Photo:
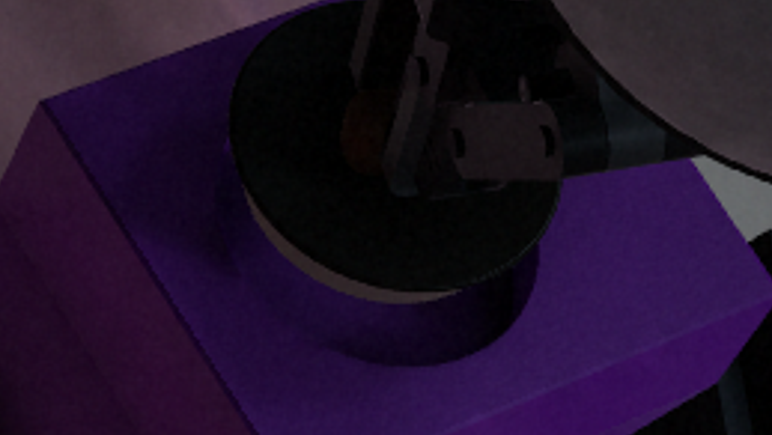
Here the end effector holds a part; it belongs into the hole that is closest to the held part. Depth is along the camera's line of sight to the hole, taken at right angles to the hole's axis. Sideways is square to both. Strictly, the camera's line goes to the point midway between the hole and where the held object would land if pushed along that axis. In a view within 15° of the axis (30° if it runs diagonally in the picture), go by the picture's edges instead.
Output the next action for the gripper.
Swing the part's back end 3° right and 2° away from the camera, pivoting on its leading end. Shift the part 3.3 mm right and 2.8 mm away from the camera. Then push it straight in.
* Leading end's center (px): (378, 183)
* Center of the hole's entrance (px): (378, 219)
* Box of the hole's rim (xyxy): [214, 76, 539, 366]
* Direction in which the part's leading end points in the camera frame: [-0.27, 0.48, 0.84]

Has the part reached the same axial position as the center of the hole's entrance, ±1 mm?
No
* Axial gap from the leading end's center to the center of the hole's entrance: 12.5 mm
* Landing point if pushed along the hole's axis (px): (356, 221)
